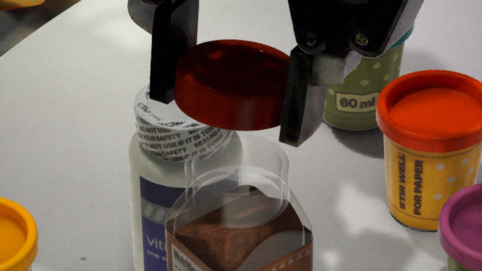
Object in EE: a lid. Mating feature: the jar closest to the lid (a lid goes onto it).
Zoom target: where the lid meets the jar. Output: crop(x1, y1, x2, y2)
crop(140, 40, 340, 240)
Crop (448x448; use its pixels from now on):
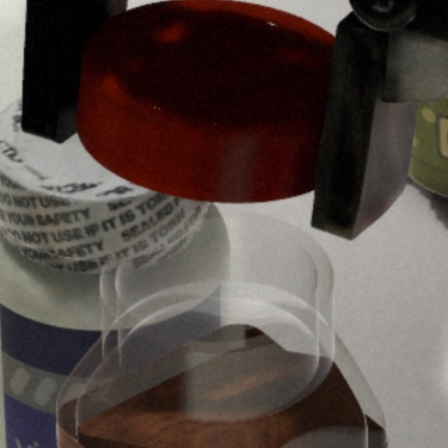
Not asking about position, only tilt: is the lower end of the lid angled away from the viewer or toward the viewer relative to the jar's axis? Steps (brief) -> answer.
If it were straight, the lid would be seen about 54° from end-on
It's seen about 62° from end-on
Its rear end leans 62 - 54 = 8° away from the viewer, so its lower end points toward the viewer
Answer: Toward
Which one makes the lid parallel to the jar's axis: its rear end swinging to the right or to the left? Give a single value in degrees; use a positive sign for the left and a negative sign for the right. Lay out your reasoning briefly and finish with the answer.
Lower end at (215, 135)
10 mm back along its center line: (220, 80)
If it were straight, that would be at (213, 84)
The difference has a component of 7.4 px to the right
At about 6.36 px/mm, that's 7.4 / 6.36 = 1.2 mm
Its rear end leans asin(1.2 / 10) = 7° that way, so its lower end points to the left
Answer: 7
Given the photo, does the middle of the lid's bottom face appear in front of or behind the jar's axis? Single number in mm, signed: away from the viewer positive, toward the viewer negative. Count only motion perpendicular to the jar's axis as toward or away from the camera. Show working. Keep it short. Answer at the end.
Lower end at (215, 135), jar at (216, 277)
Gap along the axis ≈ 28.6 mm
Pushed straight on, it lands at (219, 278)
Its miss has a component of 1.0 px toward the viewer
Scale that way ≈ 3.74 px/mm
Offset = 1.0 / 3.74 = 0.3 mm
Answer: -0.3
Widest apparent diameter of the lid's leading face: 279 px
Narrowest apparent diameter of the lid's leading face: 132 px
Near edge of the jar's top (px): (218, 351)
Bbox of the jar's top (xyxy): [99, 208, 333, 350]
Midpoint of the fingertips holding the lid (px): (208, 176)
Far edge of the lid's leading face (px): (211, 70)
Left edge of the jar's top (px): (98, 281)
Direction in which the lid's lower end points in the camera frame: [-0.09, 0.87, 0.49]
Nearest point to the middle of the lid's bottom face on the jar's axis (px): (212, 134)
